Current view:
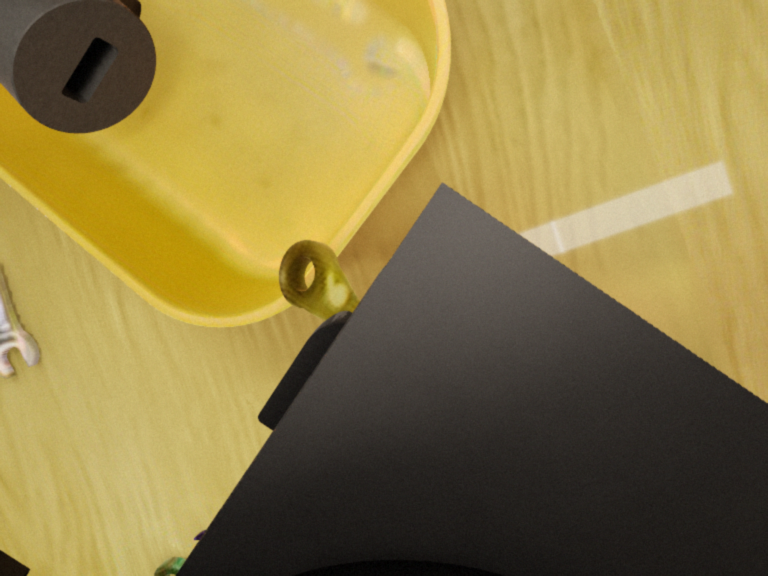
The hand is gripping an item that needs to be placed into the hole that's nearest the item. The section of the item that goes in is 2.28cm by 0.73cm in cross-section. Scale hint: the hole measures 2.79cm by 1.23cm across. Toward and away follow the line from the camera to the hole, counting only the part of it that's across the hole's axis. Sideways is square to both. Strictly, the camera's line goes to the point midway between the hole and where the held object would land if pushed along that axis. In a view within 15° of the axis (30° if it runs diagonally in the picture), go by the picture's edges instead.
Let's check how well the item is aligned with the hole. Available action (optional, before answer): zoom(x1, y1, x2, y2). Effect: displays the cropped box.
zoom(0, 0, 430, 430)
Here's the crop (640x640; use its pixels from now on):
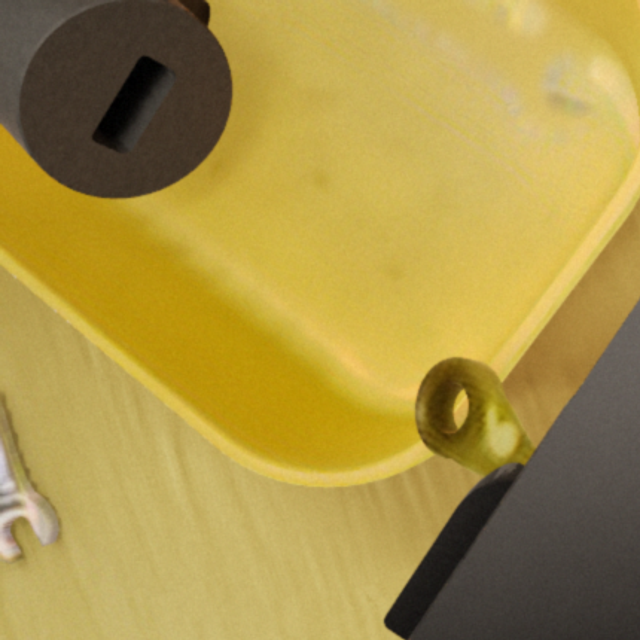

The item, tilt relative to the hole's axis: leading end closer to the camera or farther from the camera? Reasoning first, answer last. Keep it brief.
If it were straight, the item would be seen about 63° from end-on
It's seen about 50° from end-on
Its tail end leans 63 - 50 = 13° closer to the camera, so its leading end points farther from the camera
Final answer: Farther

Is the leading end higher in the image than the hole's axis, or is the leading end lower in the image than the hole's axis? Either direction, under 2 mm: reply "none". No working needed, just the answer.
Higher

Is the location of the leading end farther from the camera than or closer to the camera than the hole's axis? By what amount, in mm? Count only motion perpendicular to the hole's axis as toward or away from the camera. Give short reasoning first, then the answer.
Leading end at [432, 381], hole at [135, 106]
Gap along the axis ≈ 123.1 mm
Pushed straight in, it lands at [145, 99]
Its miss has a component of 1.3 px farther from the camera
Scale that way ≈ 3.34 px/mm
Offset = 1.3 / 3.34 = 0.4 mm
Final answer: 0.4 mm farther

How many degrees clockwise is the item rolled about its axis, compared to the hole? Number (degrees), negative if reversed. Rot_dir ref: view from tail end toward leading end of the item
-9

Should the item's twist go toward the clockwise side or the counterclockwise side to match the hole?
clockwise

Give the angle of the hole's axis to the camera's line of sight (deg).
39

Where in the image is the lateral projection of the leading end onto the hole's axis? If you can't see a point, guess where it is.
[420, 391]
